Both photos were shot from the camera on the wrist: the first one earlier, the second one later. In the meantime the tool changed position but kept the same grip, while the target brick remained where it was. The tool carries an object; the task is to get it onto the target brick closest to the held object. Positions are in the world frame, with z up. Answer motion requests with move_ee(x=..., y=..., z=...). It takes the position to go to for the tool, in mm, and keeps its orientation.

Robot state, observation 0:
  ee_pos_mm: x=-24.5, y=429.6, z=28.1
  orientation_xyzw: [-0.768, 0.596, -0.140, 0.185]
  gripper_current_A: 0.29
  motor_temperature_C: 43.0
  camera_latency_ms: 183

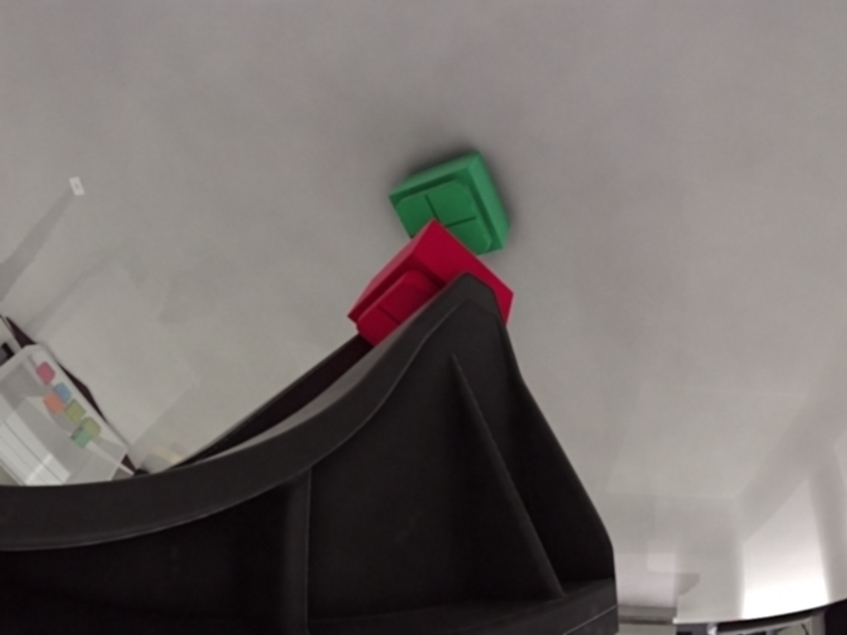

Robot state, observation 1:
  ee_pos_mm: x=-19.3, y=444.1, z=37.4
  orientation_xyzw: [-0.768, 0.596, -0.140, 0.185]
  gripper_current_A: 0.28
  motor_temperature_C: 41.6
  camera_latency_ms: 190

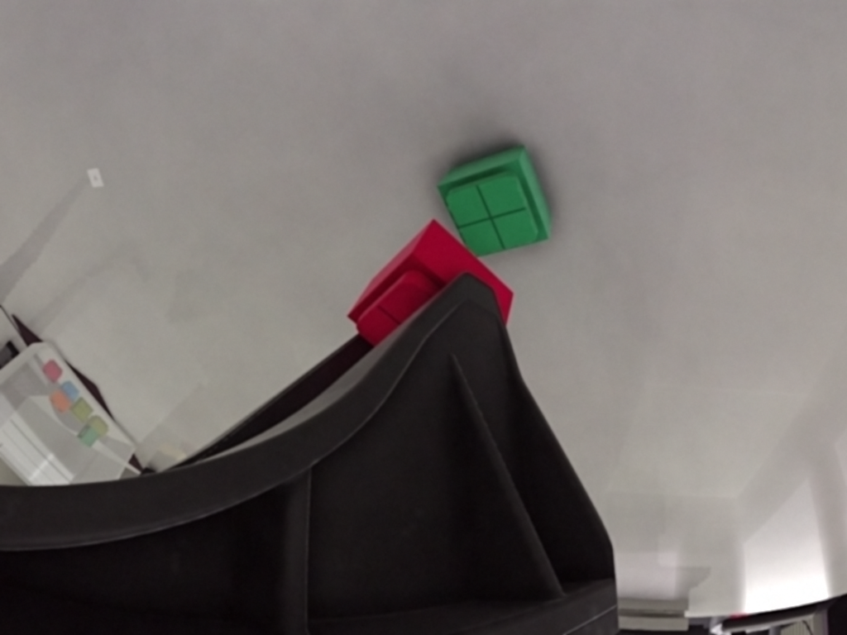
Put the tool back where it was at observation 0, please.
move_ee(x=-24.5, y=429.6, z=28.1)
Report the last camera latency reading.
190 ms
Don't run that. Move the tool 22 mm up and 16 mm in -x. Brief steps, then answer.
Now at x=-19.3, y=444.1, z=37.4
Move by x=-16.0, y=0.0, z=22.0
x: -19.3 - 16.0 = -35.3
y: 444.1 + 0.0 = 444.1
z: 37.4 + 22.0 = 59.4
Final answer: move_ee(x=-35.3, y=444.1, z=59.4)
